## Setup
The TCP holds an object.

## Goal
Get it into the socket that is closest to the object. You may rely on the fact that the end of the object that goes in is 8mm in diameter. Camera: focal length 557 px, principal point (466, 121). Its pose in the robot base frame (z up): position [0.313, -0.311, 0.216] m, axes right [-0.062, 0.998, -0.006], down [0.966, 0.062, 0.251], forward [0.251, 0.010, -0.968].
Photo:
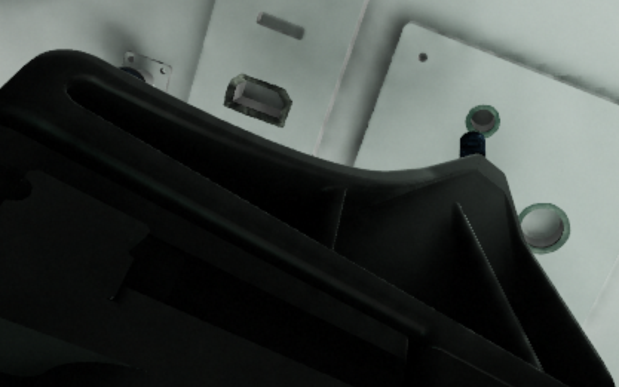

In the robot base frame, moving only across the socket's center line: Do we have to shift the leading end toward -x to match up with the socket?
No

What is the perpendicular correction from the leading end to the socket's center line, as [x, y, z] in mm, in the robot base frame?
[1.8, 4.2, 0.0]

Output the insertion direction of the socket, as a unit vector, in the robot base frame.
[0.00, 0.00, -1.00]

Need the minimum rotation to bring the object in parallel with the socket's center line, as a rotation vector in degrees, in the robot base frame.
[1, -25, 0]

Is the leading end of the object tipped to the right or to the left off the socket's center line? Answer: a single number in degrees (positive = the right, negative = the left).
0

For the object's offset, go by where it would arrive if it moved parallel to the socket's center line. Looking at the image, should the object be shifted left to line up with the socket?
No

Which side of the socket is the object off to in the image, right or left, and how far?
Left, 4 mm

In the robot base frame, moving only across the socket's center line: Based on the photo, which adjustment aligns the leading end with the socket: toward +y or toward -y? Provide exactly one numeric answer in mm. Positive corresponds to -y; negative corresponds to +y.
-4

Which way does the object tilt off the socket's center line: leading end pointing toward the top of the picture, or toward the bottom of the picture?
Up

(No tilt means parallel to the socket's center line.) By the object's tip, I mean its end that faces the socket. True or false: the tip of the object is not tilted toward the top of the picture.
False

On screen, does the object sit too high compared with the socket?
Yes

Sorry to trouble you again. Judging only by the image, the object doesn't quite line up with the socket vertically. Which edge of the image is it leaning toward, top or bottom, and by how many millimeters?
Top, 2 mm

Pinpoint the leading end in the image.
(472, 140)

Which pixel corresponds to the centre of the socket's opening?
(483, 121)

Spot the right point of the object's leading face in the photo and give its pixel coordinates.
(485, 140)

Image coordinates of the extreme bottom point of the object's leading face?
(472, 149)

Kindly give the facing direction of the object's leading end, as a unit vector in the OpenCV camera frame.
[0.01, -0.63, 0.77]

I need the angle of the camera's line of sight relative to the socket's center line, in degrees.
15°

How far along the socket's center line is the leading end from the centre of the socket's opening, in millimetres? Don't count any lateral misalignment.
Can't tell exactly from nearly end-on: probably 19 to 41 mm. A look from the side would help.

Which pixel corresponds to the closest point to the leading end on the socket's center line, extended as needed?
(485, 146)

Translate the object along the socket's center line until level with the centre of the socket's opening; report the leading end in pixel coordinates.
(472, 115)

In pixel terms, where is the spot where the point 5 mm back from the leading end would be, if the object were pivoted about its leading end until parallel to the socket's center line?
(472, 144)

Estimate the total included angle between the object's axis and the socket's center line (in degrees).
25°
